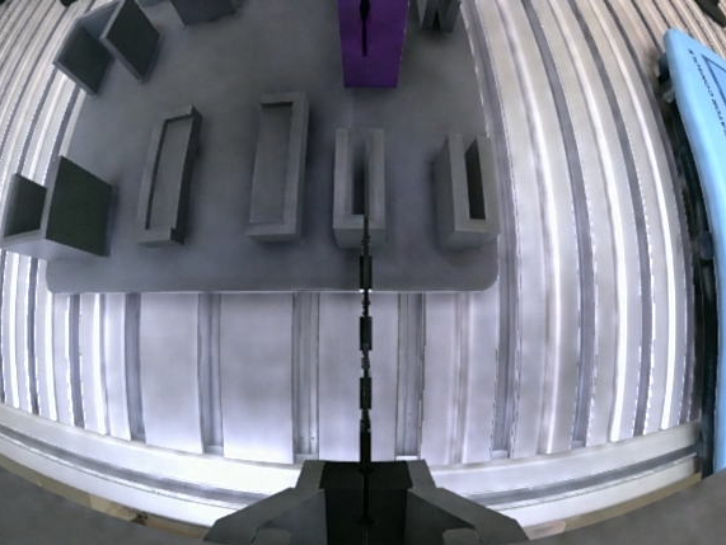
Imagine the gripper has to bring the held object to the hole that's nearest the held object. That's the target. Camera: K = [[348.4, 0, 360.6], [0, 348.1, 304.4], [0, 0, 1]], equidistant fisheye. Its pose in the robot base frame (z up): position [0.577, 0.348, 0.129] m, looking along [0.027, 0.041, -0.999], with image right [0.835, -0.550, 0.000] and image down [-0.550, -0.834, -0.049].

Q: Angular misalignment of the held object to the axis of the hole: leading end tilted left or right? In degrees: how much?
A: 0°
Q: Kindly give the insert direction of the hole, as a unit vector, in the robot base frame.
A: [0.55, 0.84, 0.00]
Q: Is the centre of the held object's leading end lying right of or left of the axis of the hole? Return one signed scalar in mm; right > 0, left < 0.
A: -0.1
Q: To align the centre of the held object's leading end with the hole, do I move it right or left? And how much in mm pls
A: Right, 0.1 mm
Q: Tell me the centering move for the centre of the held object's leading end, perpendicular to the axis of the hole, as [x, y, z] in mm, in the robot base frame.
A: [0.1, 0.0, 2.7]
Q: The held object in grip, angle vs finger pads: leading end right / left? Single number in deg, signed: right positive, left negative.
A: -1
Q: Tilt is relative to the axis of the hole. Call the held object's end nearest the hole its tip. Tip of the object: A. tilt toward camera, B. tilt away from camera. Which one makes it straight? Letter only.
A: B
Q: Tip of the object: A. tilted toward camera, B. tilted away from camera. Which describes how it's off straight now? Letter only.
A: A
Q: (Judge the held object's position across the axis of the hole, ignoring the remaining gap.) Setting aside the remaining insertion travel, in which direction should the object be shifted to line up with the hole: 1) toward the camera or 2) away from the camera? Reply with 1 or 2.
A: 1
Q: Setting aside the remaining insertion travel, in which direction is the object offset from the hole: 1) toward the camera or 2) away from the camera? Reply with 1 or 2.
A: 2
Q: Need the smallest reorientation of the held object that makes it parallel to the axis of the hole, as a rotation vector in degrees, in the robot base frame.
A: [-1, 1, 0]
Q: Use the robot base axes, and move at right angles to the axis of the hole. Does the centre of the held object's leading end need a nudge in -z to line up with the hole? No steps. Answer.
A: No
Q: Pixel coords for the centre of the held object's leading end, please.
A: (365, 229)
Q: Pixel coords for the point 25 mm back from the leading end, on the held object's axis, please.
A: (366, 324)
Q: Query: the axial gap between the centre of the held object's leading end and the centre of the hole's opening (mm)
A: 72.9 mm
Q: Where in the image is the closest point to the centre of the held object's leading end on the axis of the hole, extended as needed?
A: (366, 226)
